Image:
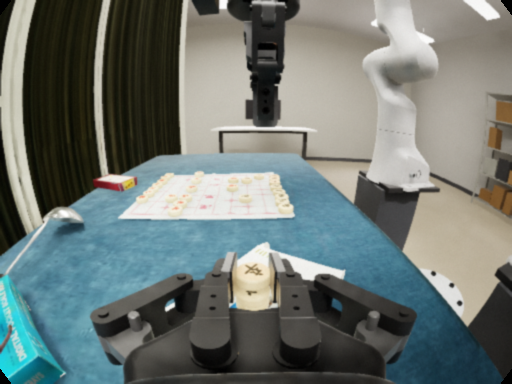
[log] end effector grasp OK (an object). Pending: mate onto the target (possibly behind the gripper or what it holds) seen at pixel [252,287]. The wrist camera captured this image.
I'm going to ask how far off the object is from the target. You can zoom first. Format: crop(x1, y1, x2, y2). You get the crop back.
crop(200, 250, 300, 350)
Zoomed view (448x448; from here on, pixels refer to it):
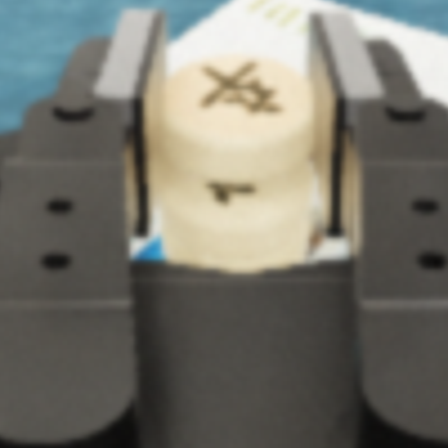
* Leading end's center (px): [237, 140]
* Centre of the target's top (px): [234, 168]
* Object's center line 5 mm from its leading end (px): [237, 116]
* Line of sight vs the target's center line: 45°
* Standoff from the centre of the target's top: 2.7 mm
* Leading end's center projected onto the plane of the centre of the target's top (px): [237, 151]
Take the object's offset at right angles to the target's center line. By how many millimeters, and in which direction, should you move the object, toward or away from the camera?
3.8 mm toward the camera
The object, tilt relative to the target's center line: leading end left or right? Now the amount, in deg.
Left, 1°
